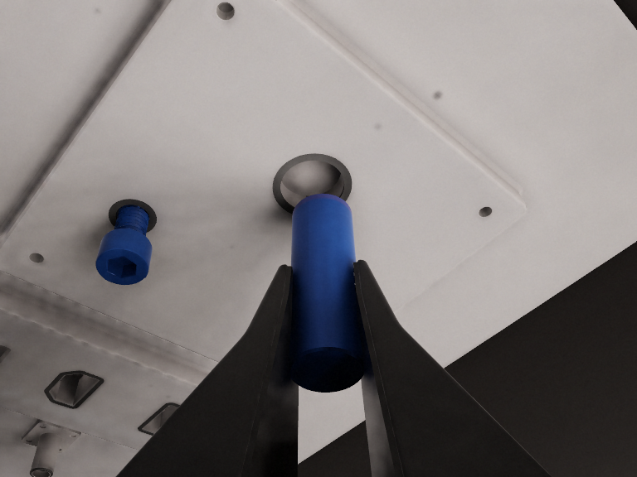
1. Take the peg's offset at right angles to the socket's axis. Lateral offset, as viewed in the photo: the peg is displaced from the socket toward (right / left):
Right
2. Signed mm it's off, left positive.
-2 mm
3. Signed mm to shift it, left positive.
2 mm
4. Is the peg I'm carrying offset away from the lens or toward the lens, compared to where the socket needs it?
It's offset away from the lens.
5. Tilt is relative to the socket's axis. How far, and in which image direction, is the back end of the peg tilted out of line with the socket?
4° to the left
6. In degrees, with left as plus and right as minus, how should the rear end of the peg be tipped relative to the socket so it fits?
-4°
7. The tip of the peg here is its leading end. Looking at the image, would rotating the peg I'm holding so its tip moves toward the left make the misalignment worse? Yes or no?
No
